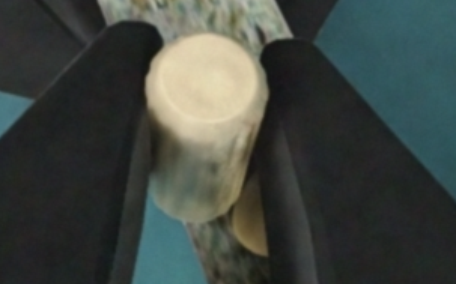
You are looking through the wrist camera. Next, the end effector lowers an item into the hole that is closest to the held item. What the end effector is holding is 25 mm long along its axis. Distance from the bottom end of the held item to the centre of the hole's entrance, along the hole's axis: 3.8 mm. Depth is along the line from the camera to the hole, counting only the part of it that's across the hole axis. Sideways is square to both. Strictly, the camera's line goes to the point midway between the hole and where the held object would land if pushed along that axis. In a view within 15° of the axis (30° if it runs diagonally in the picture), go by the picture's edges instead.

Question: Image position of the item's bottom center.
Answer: [192, 182]
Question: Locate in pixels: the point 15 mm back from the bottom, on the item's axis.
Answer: [201, 124]
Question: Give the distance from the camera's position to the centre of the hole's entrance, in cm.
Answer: 9.5 cm
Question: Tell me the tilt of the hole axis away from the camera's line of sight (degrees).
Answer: 22
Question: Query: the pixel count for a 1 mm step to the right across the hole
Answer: 11.8
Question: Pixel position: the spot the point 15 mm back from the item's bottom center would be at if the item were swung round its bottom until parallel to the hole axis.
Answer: [150, 104]
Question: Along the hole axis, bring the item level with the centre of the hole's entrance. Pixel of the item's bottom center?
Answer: [201, 198]
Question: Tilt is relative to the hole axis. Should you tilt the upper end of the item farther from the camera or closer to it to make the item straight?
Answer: farther
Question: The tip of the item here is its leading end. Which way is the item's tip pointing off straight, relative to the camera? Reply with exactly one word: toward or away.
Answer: away
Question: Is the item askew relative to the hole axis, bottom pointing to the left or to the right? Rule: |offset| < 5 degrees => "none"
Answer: left
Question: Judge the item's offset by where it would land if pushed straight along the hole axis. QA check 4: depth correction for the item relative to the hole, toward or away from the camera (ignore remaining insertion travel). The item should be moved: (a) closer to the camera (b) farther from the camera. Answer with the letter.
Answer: a
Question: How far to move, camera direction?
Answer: 4 mm toward the camera.
